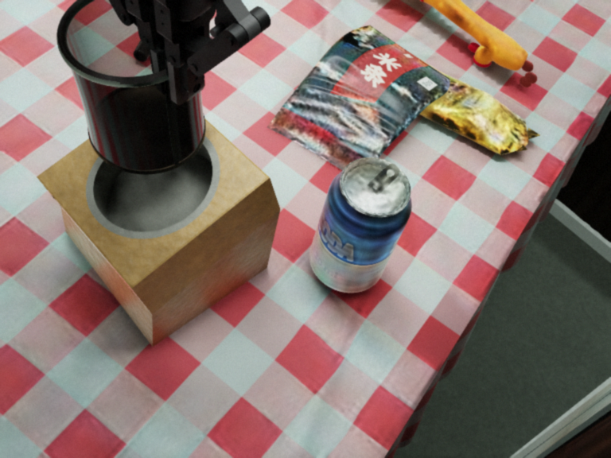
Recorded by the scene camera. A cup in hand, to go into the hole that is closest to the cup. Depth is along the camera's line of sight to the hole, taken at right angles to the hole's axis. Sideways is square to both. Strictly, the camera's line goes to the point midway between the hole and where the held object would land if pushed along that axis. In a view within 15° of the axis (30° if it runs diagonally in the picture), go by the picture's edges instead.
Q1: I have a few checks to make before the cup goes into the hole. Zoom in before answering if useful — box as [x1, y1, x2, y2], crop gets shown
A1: [0, 0, 290, 290]
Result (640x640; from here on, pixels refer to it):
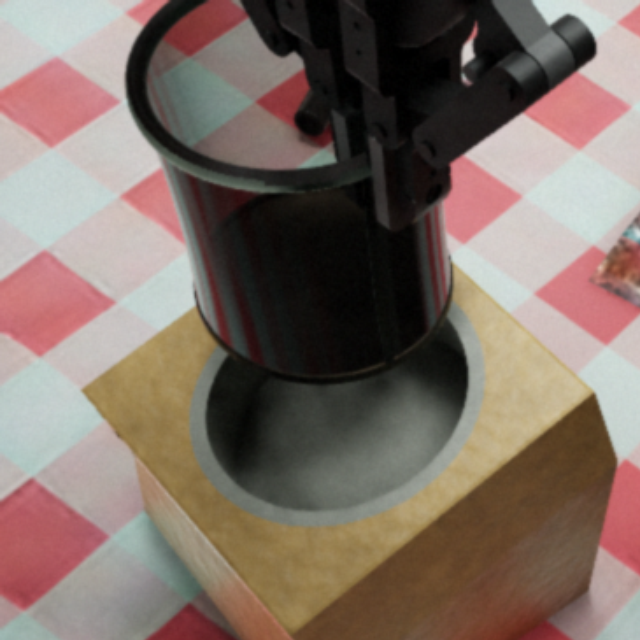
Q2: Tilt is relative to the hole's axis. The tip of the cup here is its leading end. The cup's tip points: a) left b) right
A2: a
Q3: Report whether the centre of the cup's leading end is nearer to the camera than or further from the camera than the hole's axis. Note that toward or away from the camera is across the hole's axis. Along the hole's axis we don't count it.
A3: further
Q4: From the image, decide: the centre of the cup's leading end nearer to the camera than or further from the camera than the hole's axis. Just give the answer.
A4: further
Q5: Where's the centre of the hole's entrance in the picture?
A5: (337, 393)
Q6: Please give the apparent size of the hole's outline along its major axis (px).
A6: 273
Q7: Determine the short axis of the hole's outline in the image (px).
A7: 214
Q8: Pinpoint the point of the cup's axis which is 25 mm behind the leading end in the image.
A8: (317, 232)
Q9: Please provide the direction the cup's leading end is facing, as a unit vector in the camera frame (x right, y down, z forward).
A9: [-0.07, 0.53, 0.84]
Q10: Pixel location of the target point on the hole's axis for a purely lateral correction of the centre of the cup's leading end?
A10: (321, 367)
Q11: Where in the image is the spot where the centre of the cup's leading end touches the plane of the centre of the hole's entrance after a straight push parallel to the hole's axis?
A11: (340, 311)
